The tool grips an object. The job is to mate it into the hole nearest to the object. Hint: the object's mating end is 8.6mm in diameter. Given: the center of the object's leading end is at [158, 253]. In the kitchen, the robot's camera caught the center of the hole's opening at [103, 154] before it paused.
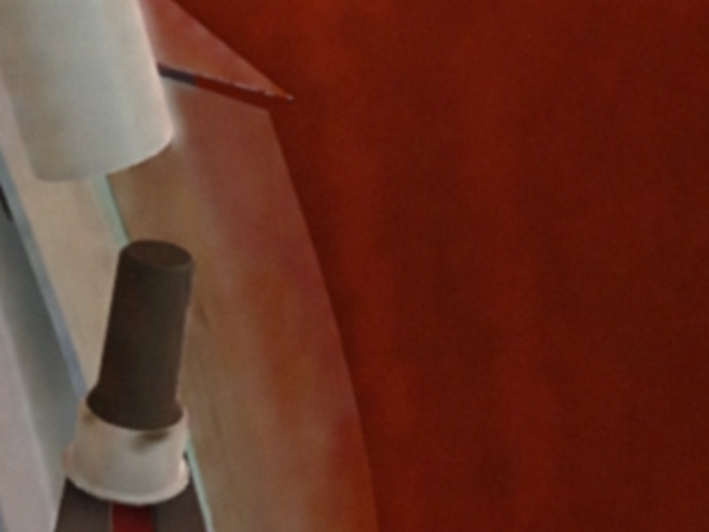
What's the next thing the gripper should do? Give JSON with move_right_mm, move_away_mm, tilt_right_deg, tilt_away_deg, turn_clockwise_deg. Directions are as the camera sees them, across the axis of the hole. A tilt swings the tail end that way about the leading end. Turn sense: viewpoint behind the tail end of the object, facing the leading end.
{"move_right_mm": -2.5, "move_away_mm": 0.1, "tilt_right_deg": 23, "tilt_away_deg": -5, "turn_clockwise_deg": 0}
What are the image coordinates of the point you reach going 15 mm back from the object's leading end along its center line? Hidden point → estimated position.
[139, 377]
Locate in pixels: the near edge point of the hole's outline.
[107, 170]
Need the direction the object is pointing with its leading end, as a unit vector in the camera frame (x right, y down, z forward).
[0.15, -0.84, -0.53]
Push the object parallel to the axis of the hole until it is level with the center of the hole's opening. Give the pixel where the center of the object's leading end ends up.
[127, 146]
